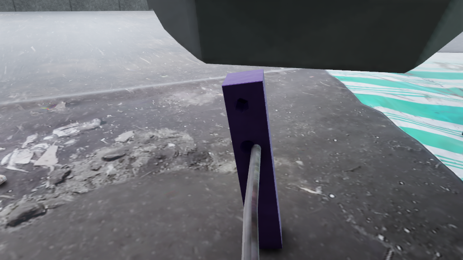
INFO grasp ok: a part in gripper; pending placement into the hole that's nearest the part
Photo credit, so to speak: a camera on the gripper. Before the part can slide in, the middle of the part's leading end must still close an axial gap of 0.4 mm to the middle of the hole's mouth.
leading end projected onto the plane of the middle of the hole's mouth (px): [256, 147]
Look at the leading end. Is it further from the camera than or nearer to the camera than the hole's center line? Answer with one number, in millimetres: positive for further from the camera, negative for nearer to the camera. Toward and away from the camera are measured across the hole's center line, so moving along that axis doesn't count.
-0.9
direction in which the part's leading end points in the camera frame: [0.10, -0.38, 0.92]
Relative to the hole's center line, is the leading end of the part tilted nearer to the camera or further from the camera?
further
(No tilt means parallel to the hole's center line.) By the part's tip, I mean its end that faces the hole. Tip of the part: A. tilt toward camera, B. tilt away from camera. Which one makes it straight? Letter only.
A
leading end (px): [256, 147]
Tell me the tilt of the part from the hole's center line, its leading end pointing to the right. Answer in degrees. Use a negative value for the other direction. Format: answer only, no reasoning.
0
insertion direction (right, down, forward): [0.12, -0.44, 0.89]
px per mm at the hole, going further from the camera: 1.1
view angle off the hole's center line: 30°
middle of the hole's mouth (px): [247, 147]
